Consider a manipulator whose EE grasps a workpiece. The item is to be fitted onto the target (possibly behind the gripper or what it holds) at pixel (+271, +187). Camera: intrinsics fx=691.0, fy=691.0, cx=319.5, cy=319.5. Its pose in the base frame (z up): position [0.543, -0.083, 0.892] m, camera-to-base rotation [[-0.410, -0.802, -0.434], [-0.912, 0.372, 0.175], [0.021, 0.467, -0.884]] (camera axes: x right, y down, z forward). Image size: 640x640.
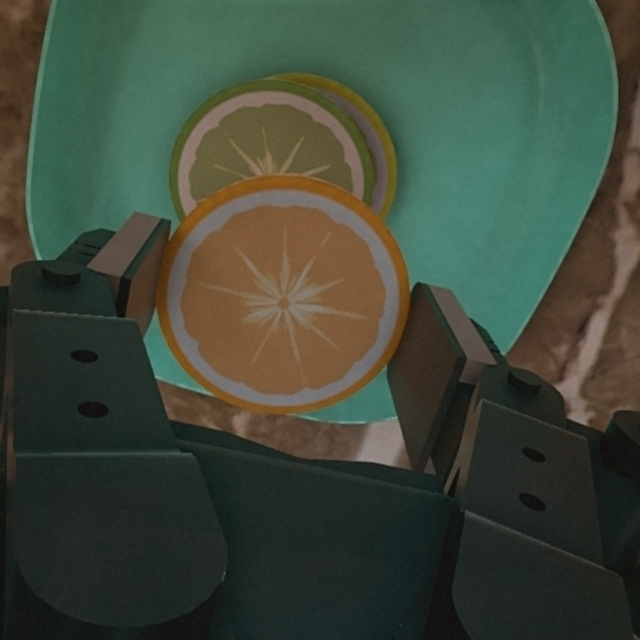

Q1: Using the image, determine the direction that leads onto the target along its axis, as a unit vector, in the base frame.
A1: [0.00, 0.00, -1.00]
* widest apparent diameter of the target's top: 206 px
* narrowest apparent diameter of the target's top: 196 px
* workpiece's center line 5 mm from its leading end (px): (284, 298)

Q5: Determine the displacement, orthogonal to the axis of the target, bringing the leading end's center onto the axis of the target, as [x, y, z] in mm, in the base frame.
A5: [11.6, -1.1, 0.0]

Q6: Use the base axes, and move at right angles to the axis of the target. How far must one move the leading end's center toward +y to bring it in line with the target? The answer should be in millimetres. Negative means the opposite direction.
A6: -1.1

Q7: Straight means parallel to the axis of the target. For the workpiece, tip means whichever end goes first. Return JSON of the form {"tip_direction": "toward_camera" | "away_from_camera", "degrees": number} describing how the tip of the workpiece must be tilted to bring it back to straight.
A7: {"tip_direction": "toward_camera", "degrees": 6}

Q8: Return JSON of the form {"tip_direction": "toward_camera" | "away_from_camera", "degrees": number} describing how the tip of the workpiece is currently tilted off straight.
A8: {"tip_direction": "away_from_camera", "degrees": 6}

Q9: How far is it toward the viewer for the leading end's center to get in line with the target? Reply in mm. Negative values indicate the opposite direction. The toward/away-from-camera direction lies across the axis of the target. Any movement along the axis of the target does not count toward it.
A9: 10.6

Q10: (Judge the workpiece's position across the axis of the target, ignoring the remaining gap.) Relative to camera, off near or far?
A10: Far
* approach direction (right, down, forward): [-0.02, -0.47, 0.88]
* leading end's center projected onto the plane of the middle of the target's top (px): (287, 230)
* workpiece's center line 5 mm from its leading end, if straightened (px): (283, 300)

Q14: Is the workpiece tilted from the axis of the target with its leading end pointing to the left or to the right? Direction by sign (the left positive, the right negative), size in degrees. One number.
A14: 1

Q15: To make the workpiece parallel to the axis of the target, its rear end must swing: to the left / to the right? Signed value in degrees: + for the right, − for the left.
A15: -1
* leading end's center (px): (283, 289)
